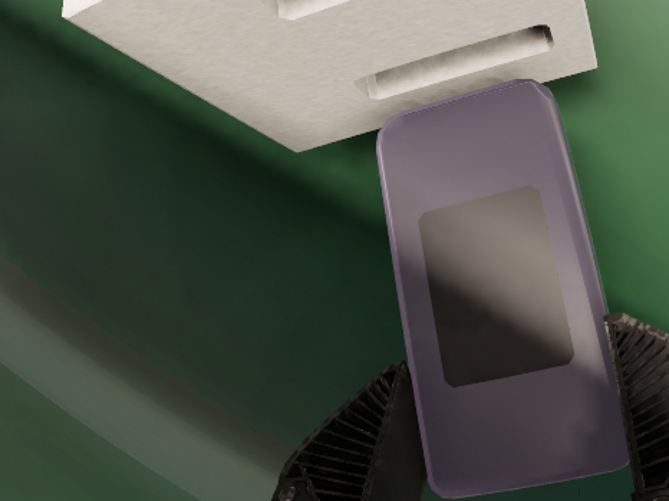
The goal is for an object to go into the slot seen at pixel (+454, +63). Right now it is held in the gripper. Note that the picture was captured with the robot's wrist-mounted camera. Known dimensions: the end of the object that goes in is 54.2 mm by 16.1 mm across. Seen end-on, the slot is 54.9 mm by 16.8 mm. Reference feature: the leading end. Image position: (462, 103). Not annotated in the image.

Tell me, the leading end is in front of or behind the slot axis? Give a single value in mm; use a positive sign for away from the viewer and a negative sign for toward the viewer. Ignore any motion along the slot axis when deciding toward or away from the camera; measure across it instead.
+20.2
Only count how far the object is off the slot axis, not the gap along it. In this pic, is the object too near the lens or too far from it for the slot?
Too far
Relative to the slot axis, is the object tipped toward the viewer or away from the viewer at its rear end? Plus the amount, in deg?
toward, 4°
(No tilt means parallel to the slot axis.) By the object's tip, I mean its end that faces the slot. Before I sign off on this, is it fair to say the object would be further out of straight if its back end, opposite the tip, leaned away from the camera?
No
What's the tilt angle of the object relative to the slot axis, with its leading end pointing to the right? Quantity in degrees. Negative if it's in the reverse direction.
0
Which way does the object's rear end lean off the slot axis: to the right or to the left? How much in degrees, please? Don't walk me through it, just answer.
0°
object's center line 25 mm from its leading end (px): (478, 181)
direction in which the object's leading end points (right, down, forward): [-0.16, -0.93, 0.34]
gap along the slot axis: 3.5 mm
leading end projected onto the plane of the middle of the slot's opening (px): (460, 92)
